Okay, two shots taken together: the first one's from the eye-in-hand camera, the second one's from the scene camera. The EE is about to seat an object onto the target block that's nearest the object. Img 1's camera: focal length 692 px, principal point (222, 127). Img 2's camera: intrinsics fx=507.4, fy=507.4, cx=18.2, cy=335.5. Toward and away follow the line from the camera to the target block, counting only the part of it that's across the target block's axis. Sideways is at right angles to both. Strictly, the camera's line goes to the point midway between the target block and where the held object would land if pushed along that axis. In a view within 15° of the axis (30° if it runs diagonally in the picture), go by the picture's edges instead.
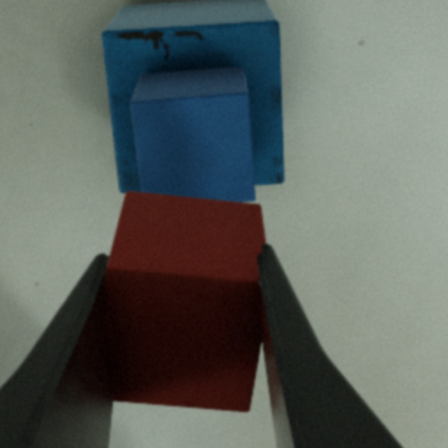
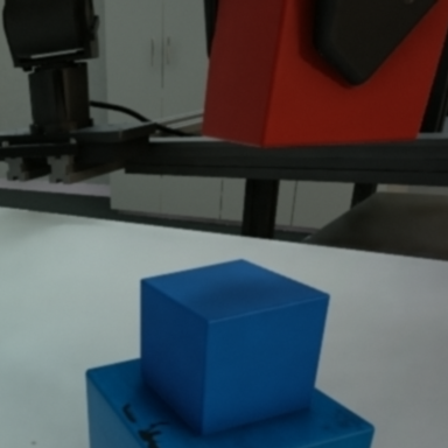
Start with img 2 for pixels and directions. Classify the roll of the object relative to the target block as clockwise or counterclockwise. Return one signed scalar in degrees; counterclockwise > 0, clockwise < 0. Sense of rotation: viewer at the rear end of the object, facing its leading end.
-11

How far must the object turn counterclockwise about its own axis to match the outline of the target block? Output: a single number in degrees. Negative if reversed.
11

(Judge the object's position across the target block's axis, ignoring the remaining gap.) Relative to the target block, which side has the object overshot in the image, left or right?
Right

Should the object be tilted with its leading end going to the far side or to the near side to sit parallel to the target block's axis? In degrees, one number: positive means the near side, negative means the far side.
-2

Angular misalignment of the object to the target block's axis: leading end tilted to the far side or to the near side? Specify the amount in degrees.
2° to the near side

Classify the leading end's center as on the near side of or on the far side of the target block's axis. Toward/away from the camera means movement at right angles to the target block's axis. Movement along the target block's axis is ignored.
Far side

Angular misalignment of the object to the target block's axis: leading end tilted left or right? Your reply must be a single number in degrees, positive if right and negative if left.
-3

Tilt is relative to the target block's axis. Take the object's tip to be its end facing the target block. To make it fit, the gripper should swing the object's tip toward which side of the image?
Right

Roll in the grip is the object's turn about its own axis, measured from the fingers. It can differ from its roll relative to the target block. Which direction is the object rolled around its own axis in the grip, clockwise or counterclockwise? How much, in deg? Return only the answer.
10° clockwise
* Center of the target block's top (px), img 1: (194, 153)
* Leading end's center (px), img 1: (187, 255)
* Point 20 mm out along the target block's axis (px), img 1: (192, 184)
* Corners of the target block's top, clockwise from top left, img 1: (129, 101), (249, 92), (256, 202), (142, 211)
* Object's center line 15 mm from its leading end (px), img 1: (184, 297)
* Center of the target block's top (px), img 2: (227, 284)
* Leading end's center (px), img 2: (296, 138)
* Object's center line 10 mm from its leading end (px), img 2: (306, 83)
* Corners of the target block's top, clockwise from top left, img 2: (138, 277), (242, 256), (333, 293), (207, 322)
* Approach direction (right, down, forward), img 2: [0.11, 0.89, 0.44]
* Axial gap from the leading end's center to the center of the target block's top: 30.2 mm
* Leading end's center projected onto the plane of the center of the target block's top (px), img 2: (279, 277)
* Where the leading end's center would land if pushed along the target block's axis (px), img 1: (191, 198)

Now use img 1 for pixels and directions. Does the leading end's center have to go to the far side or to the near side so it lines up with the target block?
Near side

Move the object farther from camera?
No
